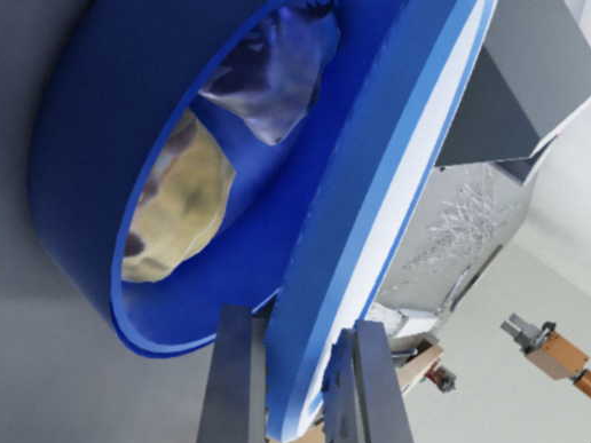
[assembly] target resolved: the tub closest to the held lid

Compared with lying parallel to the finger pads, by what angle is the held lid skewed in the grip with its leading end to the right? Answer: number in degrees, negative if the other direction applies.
-65
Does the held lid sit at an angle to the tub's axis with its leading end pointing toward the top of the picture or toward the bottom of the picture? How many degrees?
down, 13 deg
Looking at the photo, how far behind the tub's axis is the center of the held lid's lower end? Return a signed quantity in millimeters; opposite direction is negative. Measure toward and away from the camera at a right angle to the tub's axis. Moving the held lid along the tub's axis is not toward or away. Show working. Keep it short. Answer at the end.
Leading end at (360, 202), tub at (289, 185)
Gap along the axis ≈ 15.3 mm
Pushed straight on, it lands at (303, 159)
Its miss has a component of 3.3 px toward the viewer
Scale that way ≈ 1.94 px/mm
Offset = 3.3 / 1.94 = 1.7 mm
So: -1.7
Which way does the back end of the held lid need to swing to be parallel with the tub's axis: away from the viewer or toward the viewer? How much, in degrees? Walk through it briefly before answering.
If it were straight, the held lid would be seen about 73° from end-on
It's seen about 83° from end-on
Its back end leans 83 - 73 = 10° away from the viewer, so its leading end points toward the viewer
So: toward, 10 deg
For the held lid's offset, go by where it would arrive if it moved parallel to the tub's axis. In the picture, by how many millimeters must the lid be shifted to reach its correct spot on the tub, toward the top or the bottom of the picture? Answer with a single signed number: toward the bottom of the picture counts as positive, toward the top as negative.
+6.1 mm
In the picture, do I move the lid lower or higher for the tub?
Move it lower in the picture.
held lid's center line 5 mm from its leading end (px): (383, 212)
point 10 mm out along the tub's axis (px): (325, 213)
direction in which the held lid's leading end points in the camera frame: [-0.91, -0.41, 0.04]
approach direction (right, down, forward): [-0.77, -0.61, 0.17]
